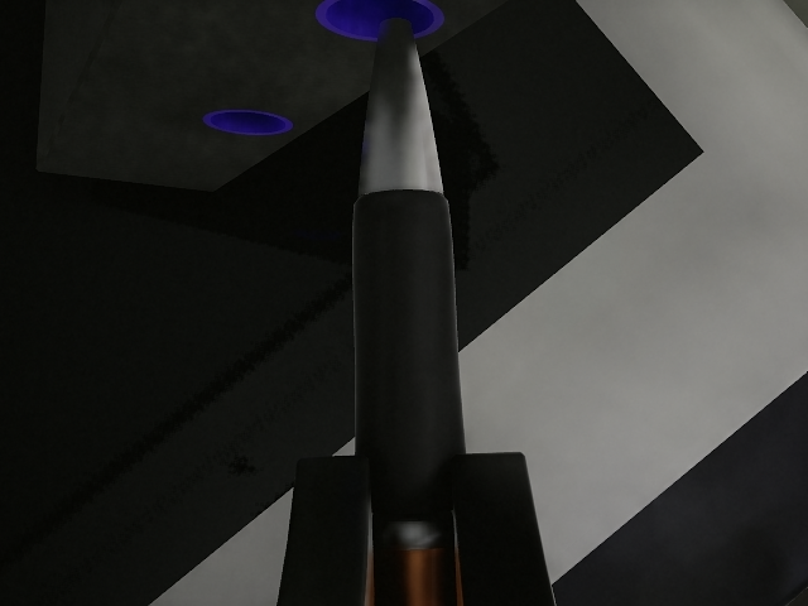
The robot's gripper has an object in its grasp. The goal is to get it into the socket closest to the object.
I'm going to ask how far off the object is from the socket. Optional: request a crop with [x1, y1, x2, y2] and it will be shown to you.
[200, 0, 590, 390]
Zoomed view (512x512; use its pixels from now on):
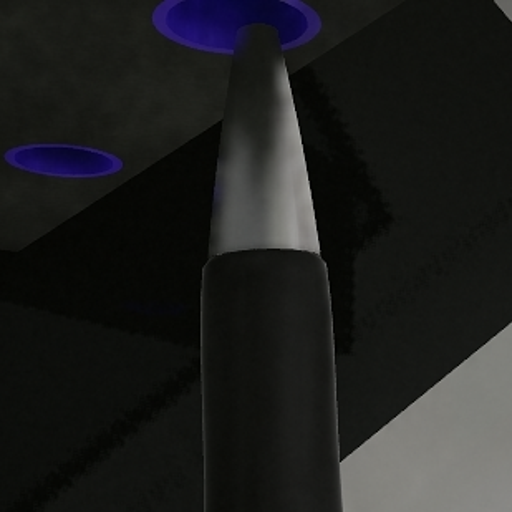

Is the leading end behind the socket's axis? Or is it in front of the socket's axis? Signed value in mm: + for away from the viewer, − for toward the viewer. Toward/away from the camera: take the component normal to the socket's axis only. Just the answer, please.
-5.3

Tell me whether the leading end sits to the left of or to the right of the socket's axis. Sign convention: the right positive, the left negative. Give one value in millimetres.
+1.7

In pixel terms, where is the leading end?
[257, 31]

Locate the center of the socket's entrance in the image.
[236, 23]

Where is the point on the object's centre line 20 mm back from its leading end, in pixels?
[265, 273]

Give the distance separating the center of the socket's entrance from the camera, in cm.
10.8 cm

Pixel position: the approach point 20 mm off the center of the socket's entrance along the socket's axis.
[230, 251]

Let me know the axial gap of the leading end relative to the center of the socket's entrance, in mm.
2.8

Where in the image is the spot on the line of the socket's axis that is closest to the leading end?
[235, 54]

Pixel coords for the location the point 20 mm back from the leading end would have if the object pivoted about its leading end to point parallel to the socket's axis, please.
[250, 273]

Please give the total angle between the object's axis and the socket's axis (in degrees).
3
